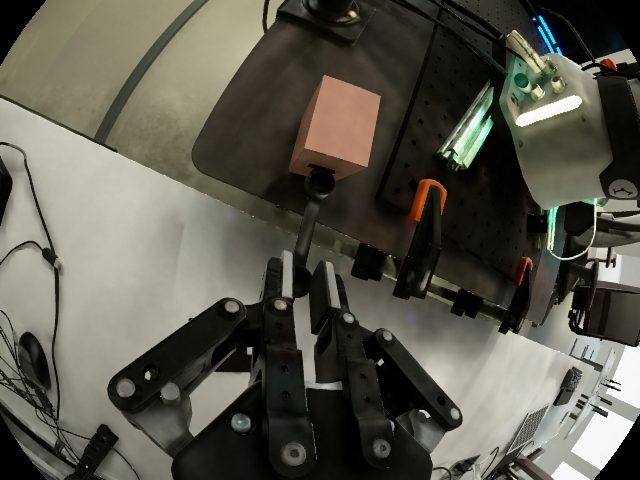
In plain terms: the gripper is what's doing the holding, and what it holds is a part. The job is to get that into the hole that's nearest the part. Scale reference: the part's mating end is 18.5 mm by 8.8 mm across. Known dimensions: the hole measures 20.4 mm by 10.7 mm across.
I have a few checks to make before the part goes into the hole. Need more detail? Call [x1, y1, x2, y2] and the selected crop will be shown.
[260, 140, 390, 270]
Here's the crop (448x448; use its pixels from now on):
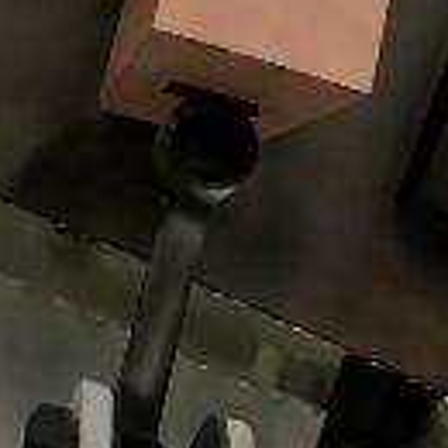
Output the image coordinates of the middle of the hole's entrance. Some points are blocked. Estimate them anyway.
[217, 99]
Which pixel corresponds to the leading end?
[215, 106]
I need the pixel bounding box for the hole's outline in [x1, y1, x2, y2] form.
[161, 80, 274, 118]
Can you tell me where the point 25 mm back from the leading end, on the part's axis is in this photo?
[188, 224]
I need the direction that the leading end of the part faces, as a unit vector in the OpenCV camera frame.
[0.21, -0.96, 0.21]
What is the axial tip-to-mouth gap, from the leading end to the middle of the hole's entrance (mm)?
1.5
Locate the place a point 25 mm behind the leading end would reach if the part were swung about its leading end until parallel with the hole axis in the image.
[187, 231]
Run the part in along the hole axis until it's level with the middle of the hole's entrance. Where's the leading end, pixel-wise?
[217, 99]
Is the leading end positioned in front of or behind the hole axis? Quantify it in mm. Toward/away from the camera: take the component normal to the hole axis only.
Can't tell exactly from this view: somewhere between 7.0 mm in front and 5.0 mm behind. I'd look again from closer, or from another side.
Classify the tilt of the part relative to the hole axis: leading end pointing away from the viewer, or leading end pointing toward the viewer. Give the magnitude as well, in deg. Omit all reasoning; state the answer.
14° away
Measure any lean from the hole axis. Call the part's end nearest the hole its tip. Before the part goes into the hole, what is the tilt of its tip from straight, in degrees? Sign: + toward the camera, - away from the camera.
-14°
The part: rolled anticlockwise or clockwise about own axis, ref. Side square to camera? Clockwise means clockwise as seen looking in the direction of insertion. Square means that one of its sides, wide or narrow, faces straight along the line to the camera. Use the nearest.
Clockwise
